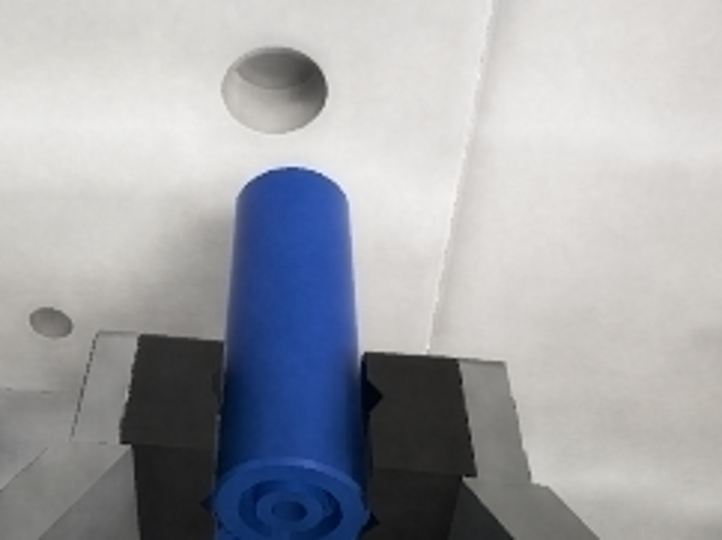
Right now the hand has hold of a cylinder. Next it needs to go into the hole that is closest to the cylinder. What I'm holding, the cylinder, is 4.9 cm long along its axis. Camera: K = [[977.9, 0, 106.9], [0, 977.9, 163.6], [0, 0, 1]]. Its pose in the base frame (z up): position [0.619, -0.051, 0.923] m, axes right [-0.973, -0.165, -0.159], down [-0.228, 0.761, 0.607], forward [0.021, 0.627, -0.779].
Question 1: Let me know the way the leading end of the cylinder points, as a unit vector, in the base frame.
[0.00, 0.02, -1.00]
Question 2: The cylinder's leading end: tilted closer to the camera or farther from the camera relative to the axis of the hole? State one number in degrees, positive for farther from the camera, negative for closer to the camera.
1
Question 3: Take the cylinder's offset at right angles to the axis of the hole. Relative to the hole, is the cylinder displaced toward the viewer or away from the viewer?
Away from the viewer
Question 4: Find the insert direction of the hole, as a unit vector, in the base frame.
[0.00, 0.00, -1.00]
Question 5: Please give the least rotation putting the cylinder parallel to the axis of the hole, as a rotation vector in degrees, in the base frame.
[-1, 0, 0]
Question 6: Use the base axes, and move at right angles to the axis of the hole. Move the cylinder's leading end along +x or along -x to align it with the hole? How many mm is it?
+x, 4 mm
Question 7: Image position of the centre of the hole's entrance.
[273, 92]
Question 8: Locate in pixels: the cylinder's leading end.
[291, 210]
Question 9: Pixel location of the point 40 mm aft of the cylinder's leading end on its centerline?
[289, 438]
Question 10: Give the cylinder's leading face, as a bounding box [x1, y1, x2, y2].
[235, 165, 349, 253]
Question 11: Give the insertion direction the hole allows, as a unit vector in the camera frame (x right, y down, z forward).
[0.16, -0.61, 0.78]
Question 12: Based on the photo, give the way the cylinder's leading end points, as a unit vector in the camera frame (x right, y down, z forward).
[0.16, -0.59, 0.79]
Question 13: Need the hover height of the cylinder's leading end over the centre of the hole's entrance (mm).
26 mm
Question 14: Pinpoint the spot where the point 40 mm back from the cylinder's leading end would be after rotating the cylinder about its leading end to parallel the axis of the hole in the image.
[287, 443]
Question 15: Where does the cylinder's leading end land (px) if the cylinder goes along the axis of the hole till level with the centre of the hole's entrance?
[293, 106]
